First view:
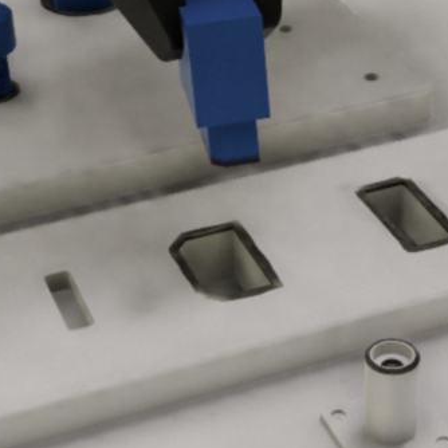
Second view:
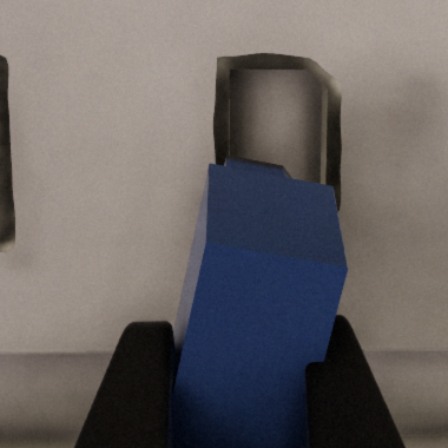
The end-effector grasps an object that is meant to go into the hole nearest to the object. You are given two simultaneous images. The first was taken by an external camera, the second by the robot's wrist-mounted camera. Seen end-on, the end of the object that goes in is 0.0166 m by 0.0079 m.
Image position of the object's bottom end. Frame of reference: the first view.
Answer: [228, 146]
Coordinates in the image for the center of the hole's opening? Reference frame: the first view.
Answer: [222, 261]
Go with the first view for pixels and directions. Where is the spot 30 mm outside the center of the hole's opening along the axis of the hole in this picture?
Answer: [213, 112]
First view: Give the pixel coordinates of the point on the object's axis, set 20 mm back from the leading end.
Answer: [217, 35]
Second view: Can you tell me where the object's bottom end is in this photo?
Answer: [248, 234]
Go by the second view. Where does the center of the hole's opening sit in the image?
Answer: [278, 151]
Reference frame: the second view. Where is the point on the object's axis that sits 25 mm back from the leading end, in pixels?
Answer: [251, 358]
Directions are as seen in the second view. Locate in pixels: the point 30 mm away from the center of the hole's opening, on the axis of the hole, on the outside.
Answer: [286, 229]
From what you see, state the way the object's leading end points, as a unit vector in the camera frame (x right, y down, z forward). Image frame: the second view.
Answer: [-0.09, -0.35, 0.93]
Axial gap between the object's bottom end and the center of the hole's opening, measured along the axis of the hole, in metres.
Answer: 0.021 m
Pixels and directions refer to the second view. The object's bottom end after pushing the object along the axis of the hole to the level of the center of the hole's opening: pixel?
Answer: [247, 179]
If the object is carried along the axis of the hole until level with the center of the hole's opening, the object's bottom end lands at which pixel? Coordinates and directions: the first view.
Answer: [234, 246]
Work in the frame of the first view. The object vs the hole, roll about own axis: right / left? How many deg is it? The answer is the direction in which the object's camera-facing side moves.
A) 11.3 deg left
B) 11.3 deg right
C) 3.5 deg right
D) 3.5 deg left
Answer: A
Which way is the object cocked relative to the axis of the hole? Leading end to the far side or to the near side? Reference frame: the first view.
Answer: near side
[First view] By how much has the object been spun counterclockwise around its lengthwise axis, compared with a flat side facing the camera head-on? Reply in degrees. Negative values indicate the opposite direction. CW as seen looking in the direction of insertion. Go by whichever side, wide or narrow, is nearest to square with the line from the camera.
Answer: 6.6
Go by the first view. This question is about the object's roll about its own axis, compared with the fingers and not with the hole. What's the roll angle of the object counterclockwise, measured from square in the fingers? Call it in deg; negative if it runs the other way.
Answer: -12.4
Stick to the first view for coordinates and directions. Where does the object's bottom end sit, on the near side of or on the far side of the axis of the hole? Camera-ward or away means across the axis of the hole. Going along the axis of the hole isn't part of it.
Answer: far side
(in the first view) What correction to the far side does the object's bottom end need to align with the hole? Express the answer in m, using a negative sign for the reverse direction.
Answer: -0.005
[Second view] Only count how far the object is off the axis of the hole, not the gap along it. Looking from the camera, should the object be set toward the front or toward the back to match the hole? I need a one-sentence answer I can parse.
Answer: It should be set toward the front.
